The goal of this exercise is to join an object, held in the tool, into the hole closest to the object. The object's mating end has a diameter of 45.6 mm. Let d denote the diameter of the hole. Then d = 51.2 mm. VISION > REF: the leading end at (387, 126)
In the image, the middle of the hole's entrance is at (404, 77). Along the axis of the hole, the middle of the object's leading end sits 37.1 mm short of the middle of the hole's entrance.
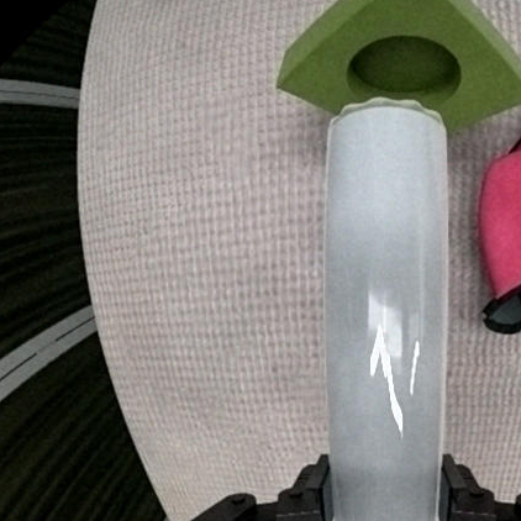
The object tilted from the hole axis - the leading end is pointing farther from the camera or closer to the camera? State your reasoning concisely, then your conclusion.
If it were straight, the object would be seen about 46° from end-on
It's seen about 60° from end-on
Its rear end leans 60 - 46 = 14° farther from the camera, so its leading end points closer to the camera
Answer: closer
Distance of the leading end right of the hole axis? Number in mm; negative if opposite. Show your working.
Leading end at (387, 126), hole at (404, 77)
Gap along the axis ≈ 37.1 mm
Pushed straight in, it lands at (387, 73)
Its miss has a component of 16.9 px left
Scale that way ≈ 2.26 px/mm
Offset = 16.9 / 2.26 = 7.5 mm
Answer: -7.5
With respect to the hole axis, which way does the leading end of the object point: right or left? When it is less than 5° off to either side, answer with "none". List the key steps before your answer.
Leading end at (387, 126)
50 mm back along its center line: (386, 241)
If it were straight, that would be at (387, 230)
The difference has a component of 2.5 px left
At about 2.83 px/mm, that's 2.5 / 2.83 = 0.9 mm
Its rear end leans asin(0.9 / 50) = 1° that way, so its leading end points right
Answer: none
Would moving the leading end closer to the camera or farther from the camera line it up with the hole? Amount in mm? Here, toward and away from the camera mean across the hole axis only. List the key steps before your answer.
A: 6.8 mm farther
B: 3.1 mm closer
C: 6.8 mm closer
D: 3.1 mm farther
Leading end at (387, 126), hole at (404, 77)
Gap along the axis ≈ 37.1 mm
Pushed straight in, it lands at (387, 73)
Its miss has a component of 4.7 px closer to the camera
Scale that way ≈ 1.53 px/mm
Offset = 4.7 / 1.53 = 3.1 mm
Answer: D
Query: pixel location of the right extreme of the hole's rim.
(461, 79)
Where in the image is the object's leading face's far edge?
(389, 149)
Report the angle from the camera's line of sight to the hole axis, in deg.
39°
